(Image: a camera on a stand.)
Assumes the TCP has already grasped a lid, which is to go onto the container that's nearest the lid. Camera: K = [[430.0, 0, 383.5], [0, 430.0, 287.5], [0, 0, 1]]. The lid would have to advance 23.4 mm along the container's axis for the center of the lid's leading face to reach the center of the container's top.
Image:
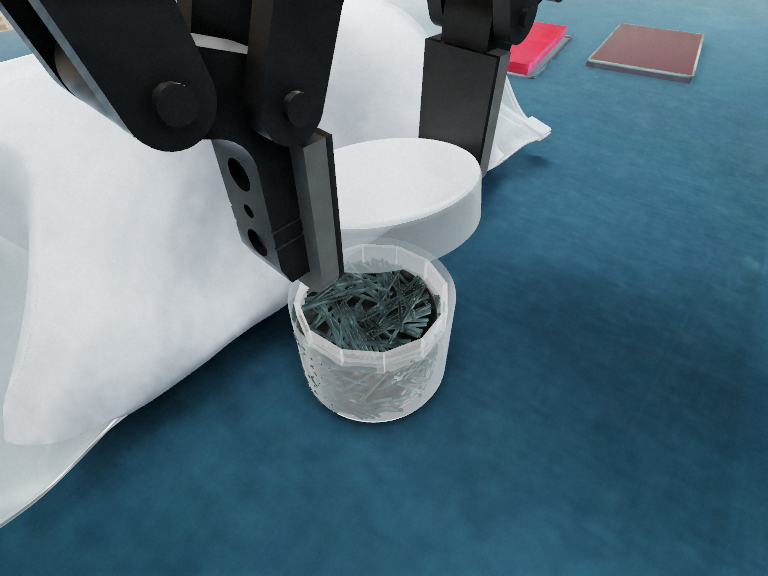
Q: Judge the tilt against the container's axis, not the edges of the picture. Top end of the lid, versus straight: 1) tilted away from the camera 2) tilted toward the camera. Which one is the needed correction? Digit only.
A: 2

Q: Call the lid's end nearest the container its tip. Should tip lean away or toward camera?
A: away

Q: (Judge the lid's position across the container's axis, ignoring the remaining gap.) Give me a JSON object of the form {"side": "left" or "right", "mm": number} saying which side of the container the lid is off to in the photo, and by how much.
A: {"side": "right", "mm": 3.9}

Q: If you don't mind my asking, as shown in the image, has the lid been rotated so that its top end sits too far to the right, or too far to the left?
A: Its top end sits 7° too far to the left.

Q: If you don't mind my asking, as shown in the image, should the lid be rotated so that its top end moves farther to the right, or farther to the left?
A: Its top end should move 7° farther to the right.

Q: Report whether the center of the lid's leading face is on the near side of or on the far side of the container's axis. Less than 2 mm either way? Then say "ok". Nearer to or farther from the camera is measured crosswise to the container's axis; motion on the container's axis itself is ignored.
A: far side

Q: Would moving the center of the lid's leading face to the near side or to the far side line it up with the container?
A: near side

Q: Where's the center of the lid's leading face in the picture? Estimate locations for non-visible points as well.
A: (383, 215)

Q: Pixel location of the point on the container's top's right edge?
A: (448, 291)

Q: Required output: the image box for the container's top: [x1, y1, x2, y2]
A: [295, 243, 447, 356]

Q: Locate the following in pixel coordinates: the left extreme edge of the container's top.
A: (295, 295)

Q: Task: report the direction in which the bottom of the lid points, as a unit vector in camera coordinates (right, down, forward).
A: [0.13, 0.77, 0.62]

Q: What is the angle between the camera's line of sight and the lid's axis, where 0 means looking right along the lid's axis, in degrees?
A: 61

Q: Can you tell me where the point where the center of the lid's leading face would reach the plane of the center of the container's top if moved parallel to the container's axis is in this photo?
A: (384, 274)

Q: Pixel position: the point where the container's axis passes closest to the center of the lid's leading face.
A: (369, 233)

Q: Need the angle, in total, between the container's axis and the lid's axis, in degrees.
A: 10
